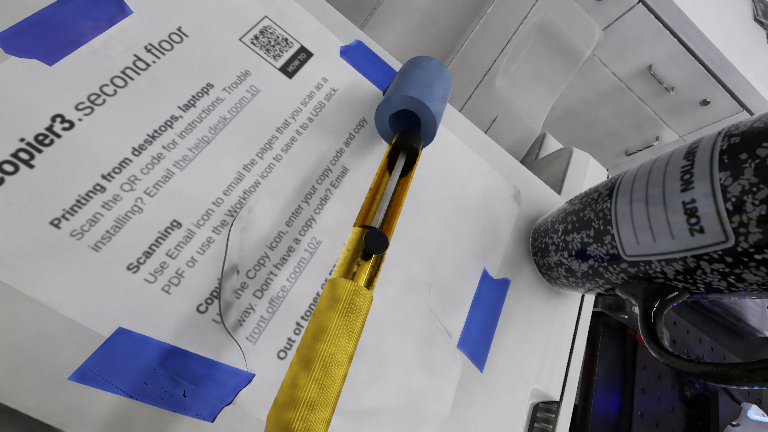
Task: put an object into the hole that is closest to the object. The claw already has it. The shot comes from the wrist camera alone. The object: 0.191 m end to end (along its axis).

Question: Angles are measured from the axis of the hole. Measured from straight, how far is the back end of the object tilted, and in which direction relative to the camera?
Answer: 6°, away from the camera
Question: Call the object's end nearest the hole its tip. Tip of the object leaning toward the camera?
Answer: Yes
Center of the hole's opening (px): (405, 124)
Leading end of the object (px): (409, 139)
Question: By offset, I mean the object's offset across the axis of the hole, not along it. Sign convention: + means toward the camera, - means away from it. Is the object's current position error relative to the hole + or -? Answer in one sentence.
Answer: The error is -.
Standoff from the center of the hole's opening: 0.49 cm
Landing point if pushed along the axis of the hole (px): (411, 134)
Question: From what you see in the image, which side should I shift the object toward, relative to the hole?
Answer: The left
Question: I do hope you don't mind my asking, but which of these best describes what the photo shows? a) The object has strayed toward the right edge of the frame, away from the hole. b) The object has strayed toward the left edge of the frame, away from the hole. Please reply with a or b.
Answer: a
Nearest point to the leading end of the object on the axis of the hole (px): (402, 129)
